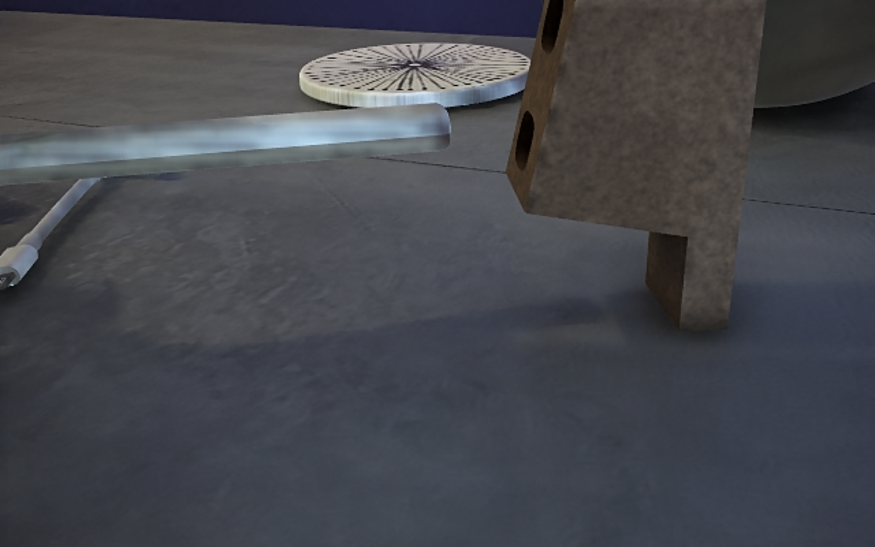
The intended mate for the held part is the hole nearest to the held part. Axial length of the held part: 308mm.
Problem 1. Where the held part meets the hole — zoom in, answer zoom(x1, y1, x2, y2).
zoom(170, 0, 540, 370)
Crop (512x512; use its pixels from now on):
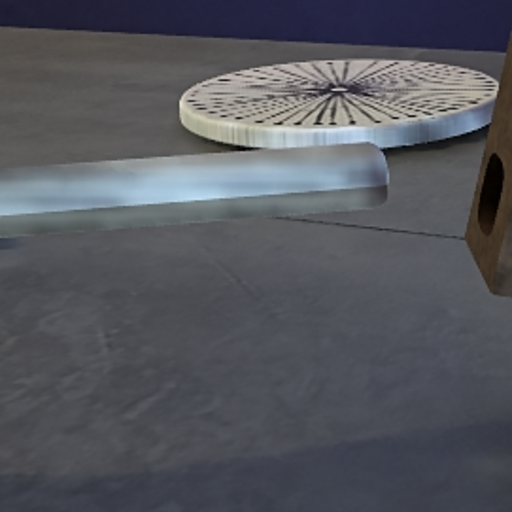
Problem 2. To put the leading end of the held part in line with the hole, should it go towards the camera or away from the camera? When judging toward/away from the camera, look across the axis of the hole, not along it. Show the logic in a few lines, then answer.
Leading end at (382, 173), hole at (490, 194)
Gap along the axis ≈ 15.6 mm
Pushed straight in, it lands at (482, 189)
Its miss has a component of 8.1 px away from the camera
Scale that way ≈ 1.52 px/mm
Offset = 8.1 / 1.52 = 5.3 mm
Final answer: towards
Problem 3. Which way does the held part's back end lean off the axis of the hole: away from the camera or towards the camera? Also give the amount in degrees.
5 degrees towards
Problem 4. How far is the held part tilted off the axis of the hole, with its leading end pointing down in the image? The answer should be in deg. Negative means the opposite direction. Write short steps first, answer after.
Leading end at (382, 173)
50 mm back along its center line: (40, 209)
If it were straight, that would be at (41, 119)
The difference has a component of 88.3 px down in the image
At about 7.08 px/mm, that's 88.3 / 7.08 = 12.5 mm
Its back end leans asin(12.5 / 50) = 14° that way, so its leading end points up in the image
Final answer: -14
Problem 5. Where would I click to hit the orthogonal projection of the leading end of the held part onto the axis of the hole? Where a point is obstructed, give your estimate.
(386, 178)
